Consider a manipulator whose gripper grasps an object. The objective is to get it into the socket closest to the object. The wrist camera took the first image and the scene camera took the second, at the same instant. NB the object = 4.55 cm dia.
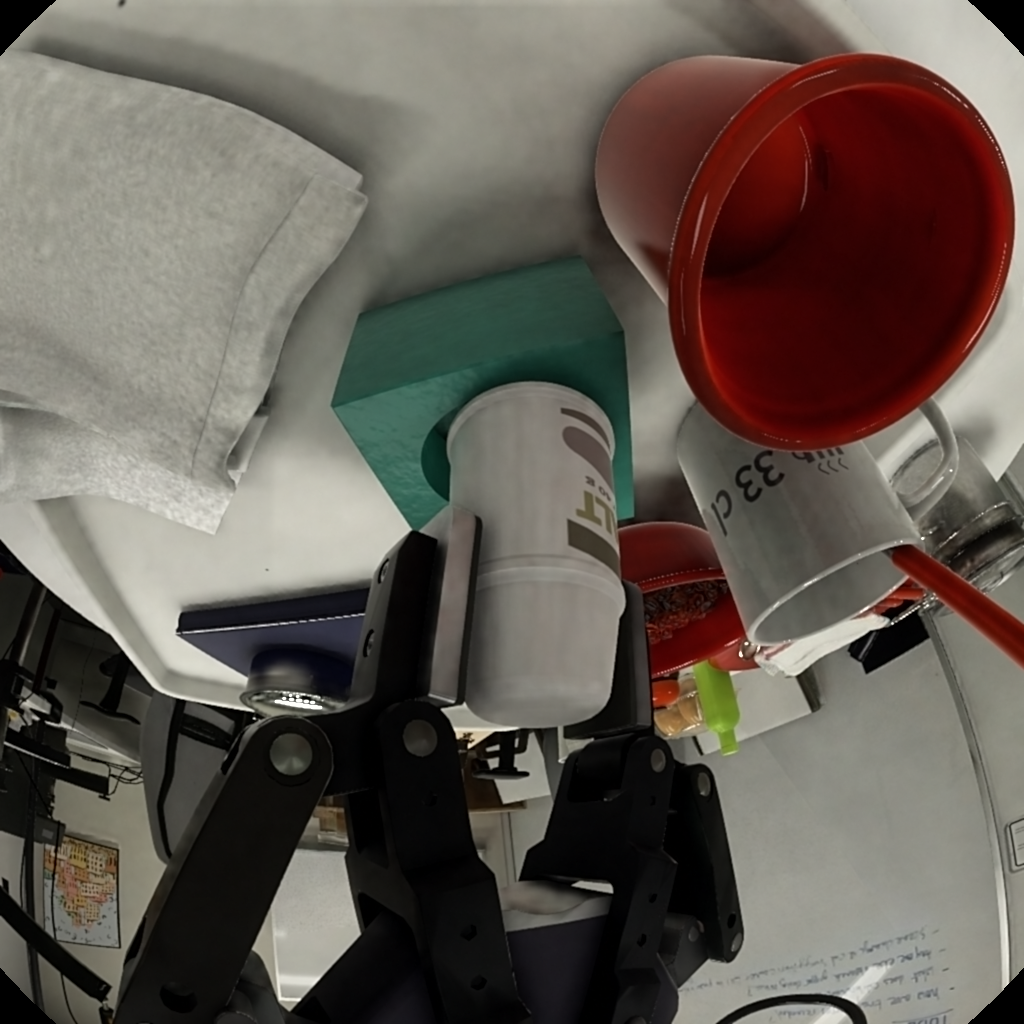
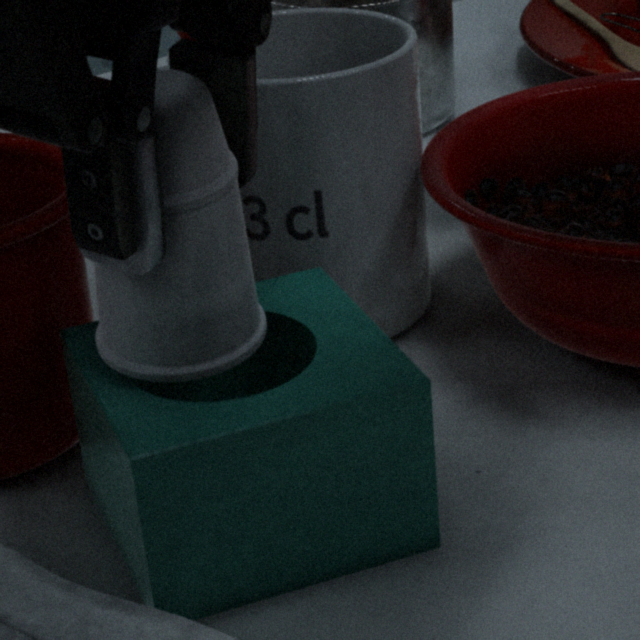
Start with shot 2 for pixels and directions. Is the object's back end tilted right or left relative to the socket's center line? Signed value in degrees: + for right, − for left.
1
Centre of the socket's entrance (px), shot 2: (220, 353)
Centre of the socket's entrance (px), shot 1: (508, 461)
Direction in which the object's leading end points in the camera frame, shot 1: [0.00, -0.80, 0.60]
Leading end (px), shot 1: (530, 446)
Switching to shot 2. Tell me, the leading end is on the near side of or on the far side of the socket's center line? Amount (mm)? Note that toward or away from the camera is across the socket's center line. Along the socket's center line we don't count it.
5.6 mm to the far side
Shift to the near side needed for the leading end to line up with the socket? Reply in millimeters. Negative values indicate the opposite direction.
5.6
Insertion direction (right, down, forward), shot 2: [0.08, 0.89, 0.45]
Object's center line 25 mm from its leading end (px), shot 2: (171, 253)
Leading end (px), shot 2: (181, 334)
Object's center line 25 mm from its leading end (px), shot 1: (532, 520)
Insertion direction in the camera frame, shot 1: [-0.10, -0.79, 0.61]
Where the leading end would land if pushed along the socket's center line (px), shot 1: (528, 436)
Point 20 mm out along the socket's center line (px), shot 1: (515, 515)
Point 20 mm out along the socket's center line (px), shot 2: (212, 285)
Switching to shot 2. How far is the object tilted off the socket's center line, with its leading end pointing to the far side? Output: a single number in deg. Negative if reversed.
6
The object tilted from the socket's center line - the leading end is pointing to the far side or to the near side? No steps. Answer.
Far side
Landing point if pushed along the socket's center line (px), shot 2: (183, 348)
